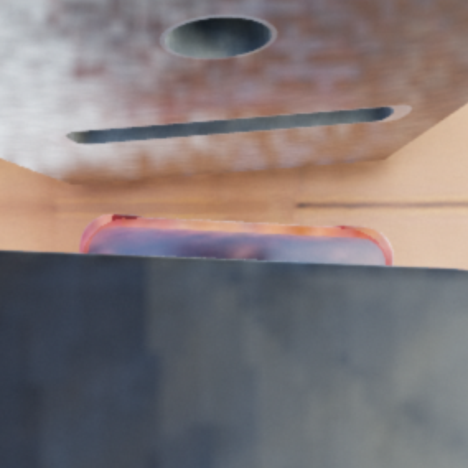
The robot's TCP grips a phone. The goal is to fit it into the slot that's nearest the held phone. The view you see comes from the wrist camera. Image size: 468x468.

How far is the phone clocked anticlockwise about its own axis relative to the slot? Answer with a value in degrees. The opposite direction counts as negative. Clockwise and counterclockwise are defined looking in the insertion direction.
-2
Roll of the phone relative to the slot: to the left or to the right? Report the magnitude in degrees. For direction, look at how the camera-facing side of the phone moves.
2° right
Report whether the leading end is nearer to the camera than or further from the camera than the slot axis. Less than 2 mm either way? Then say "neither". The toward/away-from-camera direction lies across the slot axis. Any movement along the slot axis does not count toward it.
Nearer
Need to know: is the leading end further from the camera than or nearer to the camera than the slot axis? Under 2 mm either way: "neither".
Nearer
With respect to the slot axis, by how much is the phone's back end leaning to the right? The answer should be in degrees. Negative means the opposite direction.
-7
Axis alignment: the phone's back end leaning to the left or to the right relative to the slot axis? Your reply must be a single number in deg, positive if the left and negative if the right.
7
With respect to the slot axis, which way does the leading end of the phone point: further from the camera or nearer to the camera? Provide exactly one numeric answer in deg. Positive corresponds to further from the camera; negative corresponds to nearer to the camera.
2
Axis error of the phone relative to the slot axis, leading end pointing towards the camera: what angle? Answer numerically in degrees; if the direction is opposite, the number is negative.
-2
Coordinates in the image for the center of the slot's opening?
(231,126)
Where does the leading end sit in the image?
(241,220)
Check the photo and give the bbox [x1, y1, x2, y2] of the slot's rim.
[68, 108, 392, 143]
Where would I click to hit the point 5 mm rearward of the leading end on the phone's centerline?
(240,240)
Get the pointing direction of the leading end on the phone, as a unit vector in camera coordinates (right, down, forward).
[0.05, -0.99, -0.11]
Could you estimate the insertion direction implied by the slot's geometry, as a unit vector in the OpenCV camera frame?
[-0.08, -0.99, -0.15]
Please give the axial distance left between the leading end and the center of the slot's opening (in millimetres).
24.0
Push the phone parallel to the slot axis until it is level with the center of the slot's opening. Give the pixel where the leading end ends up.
(232,121)
